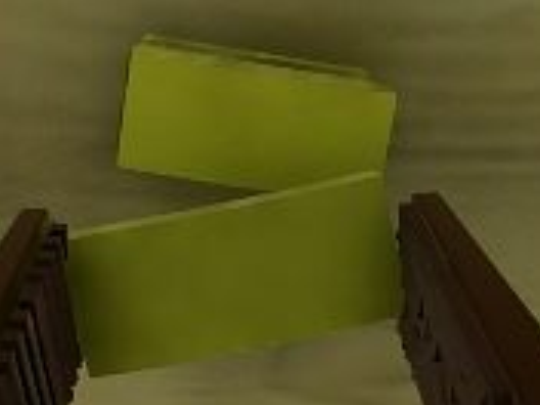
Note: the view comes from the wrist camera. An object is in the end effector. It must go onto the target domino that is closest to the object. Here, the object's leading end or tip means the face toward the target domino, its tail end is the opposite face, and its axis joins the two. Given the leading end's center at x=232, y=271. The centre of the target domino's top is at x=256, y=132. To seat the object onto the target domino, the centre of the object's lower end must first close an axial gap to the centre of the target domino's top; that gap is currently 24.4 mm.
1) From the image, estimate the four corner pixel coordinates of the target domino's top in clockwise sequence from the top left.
x=130, y=49, x=399, y=92, x=378, y=207, x=115, y=167

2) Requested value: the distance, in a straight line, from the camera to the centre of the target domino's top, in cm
13.3 cm

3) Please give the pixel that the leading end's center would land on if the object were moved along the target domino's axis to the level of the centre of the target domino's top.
x=235, y=217

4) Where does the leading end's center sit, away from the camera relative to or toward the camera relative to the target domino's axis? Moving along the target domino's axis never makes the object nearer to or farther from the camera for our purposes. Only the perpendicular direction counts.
away

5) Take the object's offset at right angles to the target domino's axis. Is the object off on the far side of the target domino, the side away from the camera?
Yes

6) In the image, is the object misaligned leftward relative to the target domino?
Yes

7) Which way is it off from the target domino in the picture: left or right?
Left

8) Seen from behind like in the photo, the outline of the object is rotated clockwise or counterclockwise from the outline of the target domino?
counterclockwise

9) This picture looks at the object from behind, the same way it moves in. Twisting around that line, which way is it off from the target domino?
Counterclockwise.

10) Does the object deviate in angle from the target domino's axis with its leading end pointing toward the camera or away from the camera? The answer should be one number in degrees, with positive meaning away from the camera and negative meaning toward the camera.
+9.5

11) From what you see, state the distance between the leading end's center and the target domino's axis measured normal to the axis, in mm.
15.5 mm
